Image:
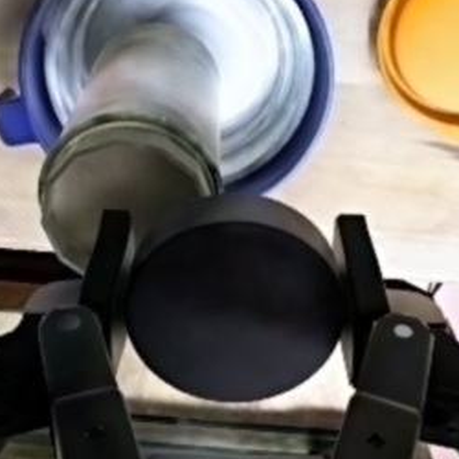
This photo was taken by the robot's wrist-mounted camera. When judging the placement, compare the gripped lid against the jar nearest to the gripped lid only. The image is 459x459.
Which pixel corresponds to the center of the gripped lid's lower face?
(234, 285)
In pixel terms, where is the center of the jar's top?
(126, 218)
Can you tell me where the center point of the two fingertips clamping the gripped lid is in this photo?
(233, 234)
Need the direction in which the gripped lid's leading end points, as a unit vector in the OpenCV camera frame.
[0.01, -0.37, 0.93]
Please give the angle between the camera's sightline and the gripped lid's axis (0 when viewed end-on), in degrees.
35 deg
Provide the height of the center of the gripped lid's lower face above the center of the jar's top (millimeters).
16.7 mm
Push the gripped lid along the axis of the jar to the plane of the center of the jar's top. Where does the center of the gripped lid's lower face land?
(233, 247)
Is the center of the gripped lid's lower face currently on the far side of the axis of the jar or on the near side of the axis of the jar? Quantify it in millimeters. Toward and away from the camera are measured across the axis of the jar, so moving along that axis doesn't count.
Far side, 5.9 mm
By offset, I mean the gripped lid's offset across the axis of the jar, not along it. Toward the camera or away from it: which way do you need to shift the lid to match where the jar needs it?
Toward
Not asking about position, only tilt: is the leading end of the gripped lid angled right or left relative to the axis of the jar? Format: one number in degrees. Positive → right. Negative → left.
1
